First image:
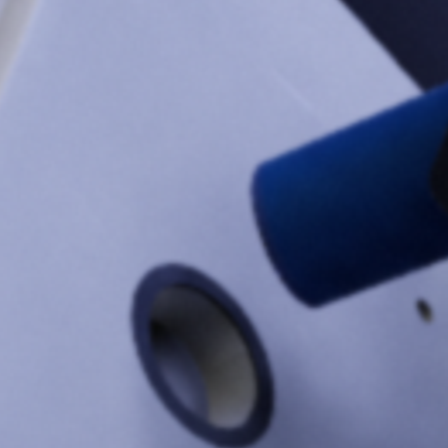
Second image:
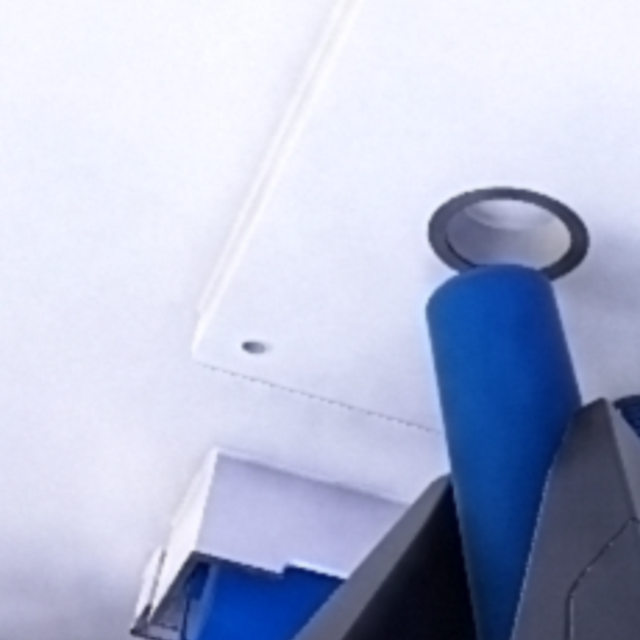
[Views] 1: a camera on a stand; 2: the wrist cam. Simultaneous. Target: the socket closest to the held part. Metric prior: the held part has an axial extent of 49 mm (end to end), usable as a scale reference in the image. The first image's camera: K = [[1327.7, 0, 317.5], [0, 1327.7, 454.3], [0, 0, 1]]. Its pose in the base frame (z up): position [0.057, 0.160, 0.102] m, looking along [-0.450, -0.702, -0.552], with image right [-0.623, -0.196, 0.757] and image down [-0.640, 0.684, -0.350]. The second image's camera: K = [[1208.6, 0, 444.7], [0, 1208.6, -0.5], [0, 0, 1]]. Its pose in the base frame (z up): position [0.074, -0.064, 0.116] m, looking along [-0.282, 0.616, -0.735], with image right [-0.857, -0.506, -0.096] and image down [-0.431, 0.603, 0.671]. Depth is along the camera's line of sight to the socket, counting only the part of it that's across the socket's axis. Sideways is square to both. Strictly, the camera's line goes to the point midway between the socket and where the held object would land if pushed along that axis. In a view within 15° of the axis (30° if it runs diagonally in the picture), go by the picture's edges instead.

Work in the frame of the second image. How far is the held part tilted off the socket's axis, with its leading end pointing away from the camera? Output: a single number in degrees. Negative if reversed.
0.7

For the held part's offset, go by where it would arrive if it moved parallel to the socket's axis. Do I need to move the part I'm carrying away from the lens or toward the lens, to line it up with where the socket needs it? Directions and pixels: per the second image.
I need to move it away from the lens.

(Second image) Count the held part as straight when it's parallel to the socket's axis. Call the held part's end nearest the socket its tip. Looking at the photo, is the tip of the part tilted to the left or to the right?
To the left.

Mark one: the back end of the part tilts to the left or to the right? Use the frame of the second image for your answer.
right

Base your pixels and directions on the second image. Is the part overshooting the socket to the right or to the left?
left
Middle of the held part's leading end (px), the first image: [286, 237]
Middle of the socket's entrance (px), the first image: [206, 355]
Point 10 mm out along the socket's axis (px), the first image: [273, 318]
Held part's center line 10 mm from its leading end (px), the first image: [372, 202]
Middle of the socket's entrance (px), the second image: [507, 239]
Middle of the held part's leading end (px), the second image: [489, 300]
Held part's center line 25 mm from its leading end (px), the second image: [529, 494]
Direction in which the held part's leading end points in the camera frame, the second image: [-0.15, -0.66, 0.74]
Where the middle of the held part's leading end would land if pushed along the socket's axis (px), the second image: [496, 206]
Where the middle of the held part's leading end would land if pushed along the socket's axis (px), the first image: [188, 295]
